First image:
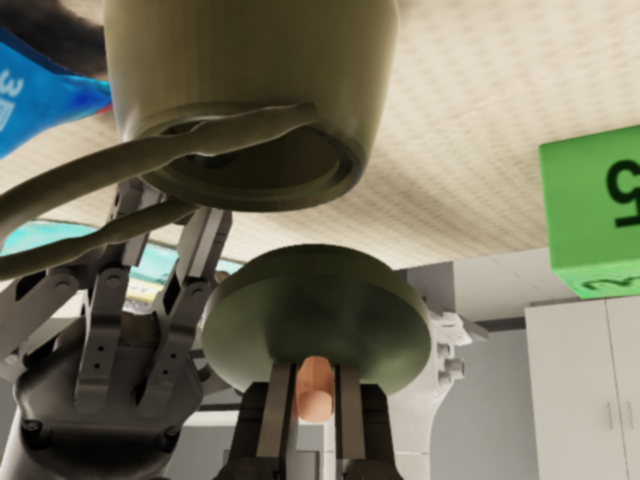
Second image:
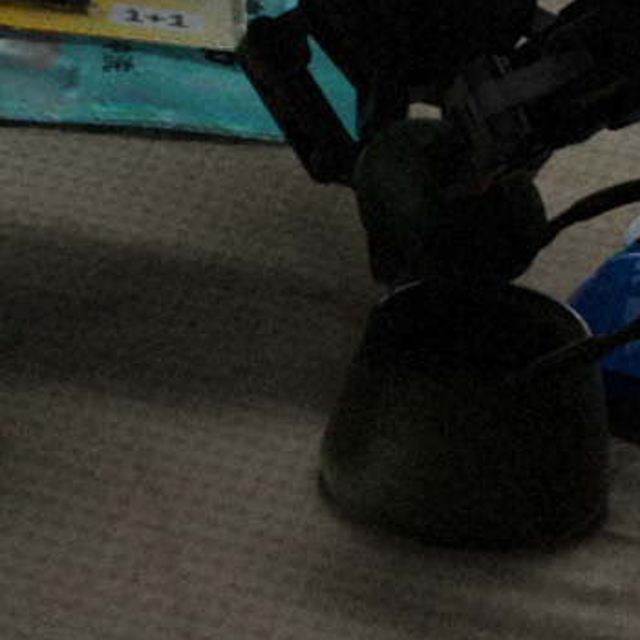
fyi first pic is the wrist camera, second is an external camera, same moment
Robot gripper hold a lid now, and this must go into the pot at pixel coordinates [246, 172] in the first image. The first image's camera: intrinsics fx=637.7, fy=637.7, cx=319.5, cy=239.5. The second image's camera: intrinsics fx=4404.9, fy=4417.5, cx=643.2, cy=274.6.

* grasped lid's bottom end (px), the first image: (317, 309)
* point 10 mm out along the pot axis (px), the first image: (244, 201)
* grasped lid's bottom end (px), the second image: (436, 223)
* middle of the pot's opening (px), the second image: (481, 326)
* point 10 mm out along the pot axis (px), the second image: (484, 299)
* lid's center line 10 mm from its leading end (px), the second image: (449, 204)
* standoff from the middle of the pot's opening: 43 mm
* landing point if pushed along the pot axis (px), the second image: (423, 340)
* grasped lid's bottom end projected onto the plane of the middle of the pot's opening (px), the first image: (319, 178)
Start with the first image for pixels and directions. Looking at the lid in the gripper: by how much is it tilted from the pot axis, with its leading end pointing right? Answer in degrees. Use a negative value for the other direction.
3
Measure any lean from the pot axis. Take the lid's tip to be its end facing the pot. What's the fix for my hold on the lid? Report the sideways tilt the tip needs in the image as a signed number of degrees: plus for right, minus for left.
-3°
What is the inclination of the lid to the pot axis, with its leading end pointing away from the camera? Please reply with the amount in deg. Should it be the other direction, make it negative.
26
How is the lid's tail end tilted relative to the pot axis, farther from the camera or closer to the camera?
closer
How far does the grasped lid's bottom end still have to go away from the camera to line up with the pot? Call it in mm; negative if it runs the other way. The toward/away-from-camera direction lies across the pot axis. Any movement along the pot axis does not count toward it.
-2
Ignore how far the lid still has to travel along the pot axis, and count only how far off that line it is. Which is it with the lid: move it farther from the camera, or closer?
Move it closer to the camera, 2 mm.
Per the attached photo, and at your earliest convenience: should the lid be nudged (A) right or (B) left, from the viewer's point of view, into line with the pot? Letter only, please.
B
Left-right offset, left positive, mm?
-24 mm
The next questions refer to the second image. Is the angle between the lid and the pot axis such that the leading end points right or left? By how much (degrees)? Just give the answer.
19 deg left
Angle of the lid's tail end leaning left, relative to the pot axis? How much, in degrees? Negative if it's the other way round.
-19
